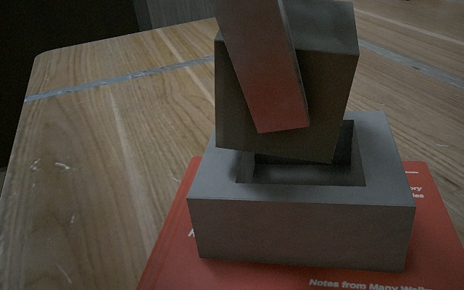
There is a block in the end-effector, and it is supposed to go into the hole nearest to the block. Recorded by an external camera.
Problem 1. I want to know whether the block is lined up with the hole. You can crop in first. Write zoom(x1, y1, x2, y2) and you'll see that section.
zoom(184, 0, 464, 280)
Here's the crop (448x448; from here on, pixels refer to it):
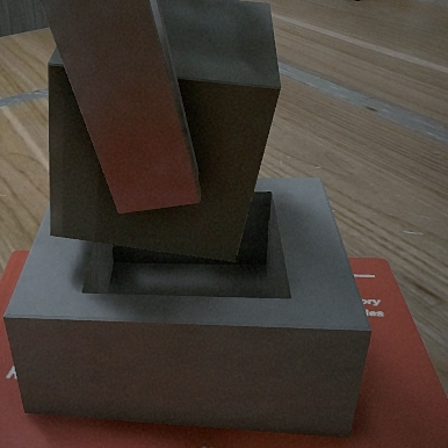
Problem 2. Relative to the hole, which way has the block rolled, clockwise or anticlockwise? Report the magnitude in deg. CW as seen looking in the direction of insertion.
Clockwise, 1°
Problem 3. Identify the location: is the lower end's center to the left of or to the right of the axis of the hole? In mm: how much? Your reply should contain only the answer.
Left, 10.9 mm
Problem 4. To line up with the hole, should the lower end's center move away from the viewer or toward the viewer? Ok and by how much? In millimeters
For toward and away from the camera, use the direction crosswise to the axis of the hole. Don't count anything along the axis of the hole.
Toward, 5.0 mm
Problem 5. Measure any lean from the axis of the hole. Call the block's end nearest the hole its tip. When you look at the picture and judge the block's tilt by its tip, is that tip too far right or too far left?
The tip is too far left.
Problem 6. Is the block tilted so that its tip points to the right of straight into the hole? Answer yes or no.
no
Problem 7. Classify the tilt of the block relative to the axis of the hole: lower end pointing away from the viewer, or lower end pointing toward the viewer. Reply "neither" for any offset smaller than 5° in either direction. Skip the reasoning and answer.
Away
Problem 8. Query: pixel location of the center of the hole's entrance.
(185, 237)
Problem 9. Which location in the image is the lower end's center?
(150, 194)
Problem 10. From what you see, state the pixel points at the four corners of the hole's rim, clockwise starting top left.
(107, 192), (271, 191), (291, 299), (81, 293)
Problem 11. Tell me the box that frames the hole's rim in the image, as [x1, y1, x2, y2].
[81, 191, 291, 299]
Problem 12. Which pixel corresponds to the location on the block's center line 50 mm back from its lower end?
(168, 45)
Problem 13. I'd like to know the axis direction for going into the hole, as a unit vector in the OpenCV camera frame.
[0.10, 0.83, 0.54]
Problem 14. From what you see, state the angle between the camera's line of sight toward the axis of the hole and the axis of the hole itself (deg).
56°
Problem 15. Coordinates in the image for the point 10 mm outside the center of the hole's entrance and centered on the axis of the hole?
(185, 211)
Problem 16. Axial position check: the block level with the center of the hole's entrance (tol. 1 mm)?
No
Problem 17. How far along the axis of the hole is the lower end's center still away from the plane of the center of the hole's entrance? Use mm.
13.9 mm
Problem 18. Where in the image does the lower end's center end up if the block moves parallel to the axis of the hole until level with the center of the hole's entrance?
(151, 230)
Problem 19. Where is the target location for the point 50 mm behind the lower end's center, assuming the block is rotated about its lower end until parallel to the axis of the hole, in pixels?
(143, 37)
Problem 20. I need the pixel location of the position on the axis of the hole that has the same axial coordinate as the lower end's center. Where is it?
(185, 200)
